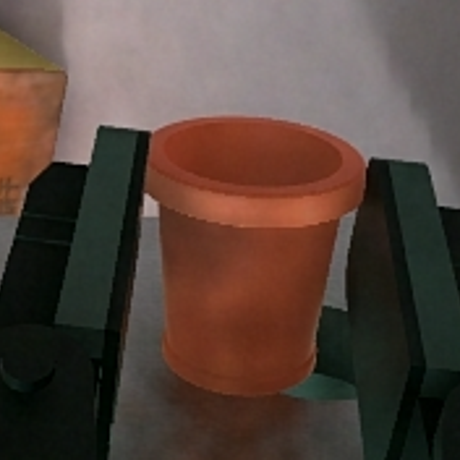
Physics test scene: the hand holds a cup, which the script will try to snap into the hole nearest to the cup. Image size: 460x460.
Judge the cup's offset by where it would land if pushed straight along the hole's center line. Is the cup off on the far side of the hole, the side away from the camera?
No

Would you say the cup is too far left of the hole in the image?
Yes

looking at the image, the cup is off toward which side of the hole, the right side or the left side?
the left side
